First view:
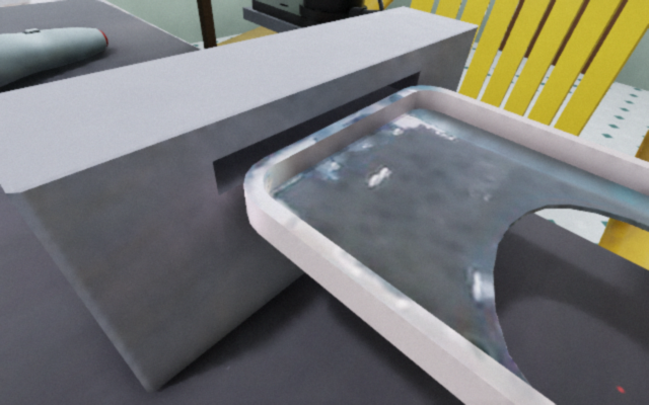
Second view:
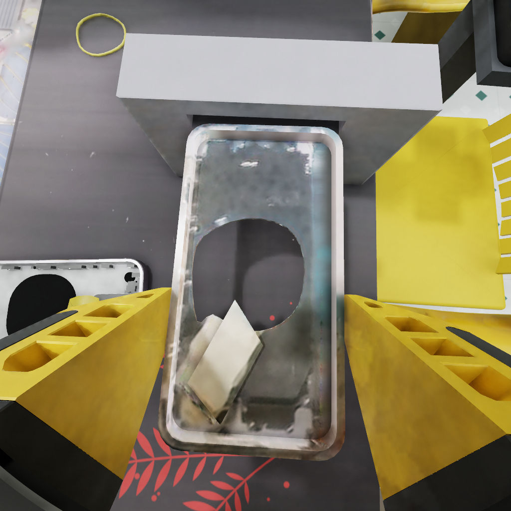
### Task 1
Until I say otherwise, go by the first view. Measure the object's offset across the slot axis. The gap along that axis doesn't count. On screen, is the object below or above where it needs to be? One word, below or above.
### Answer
below
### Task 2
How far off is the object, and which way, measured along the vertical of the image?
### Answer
2.1 mm toward the bottom
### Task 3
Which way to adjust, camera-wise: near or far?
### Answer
Near.
